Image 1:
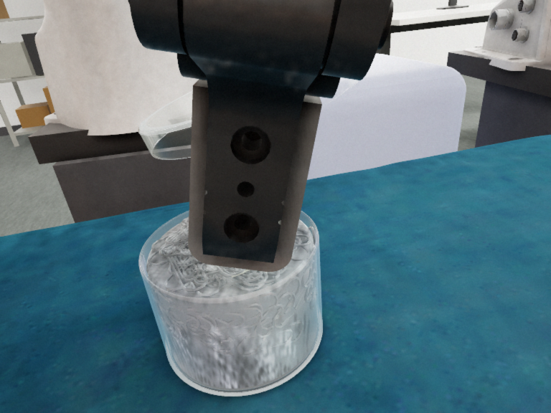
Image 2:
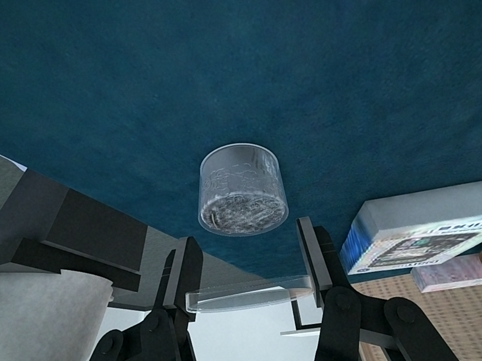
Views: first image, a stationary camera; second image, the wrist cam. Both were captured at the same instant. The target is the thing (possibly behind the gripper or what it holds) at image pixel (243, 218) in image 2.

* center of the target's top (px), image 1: (229, 237)
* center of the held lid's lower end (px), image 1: (254, 106)
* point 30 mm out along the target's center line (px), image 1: (214, 150)
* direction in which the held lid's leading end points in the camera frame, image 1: [0.35, 0.83, 0.44]
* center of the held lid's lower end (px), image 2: (248, 283)
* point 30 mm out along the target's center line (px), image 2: (247, 266)
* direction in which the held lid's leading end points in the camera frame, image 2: [-0.13, -0.92, 0.37]
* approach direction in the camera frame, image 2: [-0.07, -0.80, 0.60]
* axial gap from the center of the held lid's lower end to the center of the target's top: 42 mm
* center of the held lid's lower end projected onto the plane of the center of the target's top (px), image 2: (242, 208)
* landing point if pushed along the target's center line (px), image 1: (269, 238)

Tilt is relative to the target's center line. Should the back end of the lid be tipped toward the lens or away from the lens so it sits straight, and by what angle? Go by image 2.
Toward the lens, 15°

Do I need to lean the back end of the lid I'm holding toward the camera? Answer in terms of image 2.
Yes.

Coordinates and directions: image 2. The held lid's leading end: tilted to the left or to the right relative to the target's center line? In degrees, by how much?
3° left

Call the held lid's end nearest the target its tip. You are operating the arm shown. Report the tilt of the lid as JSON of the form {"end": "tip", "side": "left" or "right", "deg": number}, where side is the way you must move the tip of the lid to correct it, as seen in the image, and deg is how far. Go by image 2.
{"end": "tip", "side": "right", "deg": 3}

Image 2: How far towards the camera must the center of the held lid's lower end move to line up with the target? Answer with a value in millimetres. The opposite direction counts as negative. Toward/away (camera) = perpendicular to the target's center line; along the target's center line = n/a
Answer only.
-13

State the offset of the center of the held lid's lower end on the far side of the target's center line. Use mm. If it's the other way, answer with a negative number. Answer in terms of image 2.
-13

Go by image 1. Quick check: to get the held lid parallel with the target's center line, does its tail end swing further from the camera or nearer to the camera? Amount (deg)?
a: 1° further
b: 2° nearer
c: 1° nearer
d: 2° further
b

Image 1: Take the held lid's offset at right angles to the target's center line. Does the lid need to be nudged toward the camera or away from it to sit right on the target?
Away from it

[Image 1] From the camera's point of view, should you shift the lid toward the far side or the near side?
The far side
